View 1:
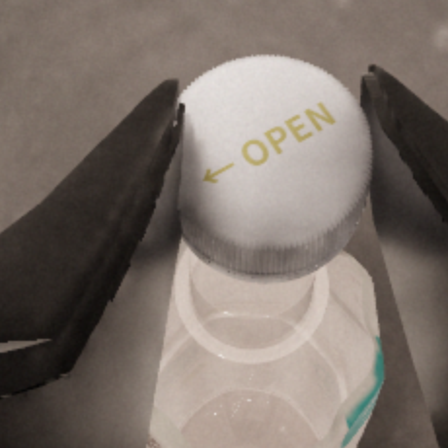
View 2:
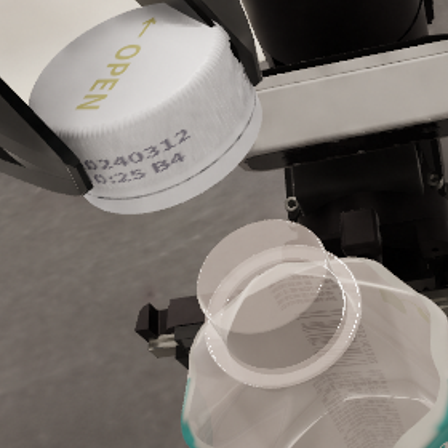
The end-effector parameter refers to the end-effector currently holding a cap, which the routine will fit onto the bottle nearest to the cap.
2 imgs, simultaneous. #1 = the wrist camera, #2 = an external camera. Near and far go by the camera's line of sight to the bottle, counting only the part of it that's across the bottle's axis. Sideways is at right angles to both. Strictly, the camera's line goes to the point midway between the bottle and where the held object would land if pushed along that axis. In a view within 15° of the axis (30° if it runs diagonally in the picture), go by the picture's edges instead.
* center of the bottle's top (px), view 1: x=253, y=254
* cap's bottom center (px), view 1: x=266, y=186
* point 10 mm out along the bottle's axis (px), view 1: x=253, y=230
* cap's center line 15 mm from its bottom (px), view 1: x=266, y=143
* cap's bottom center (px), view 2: x=169, y=141
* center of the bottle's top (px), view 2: x=260, y=273
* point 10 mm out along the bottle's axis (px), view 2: x=243, y=240
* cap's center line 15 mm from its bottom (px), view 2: x=123, y=62
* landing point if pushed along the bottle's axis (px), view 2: x=239, y=267
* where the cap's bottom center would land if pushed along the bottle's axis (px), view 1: x=262, y=276
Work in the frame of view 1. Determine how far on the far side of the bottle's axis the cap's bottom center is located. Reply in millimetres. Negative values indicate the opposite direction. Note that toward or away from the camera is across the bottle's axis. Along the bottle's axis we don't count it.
-4
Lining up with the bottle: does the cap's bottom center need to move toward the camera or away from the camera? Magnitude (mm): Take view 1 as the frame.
away, 4 mm
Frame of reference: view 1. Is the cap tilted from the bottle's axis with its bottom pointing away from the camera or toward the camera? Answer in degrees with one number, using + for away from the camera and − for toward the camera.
6
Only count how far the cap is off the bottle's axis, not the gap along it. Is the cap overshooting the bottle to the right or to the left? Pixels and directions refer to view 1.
right
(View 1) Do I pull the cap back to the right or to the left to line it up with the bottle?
left
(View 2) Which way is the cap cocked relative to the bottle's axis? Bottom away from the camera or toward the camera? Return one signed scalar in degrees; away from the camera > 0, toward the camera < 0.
-6
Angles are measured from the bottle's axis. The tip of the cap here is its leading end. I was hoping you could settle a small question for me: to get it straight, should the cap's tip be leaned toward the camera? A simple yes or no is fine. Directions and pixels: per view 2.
No
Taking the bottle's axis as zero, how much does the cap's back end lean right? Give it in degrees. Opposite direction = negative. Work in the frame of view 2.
-1
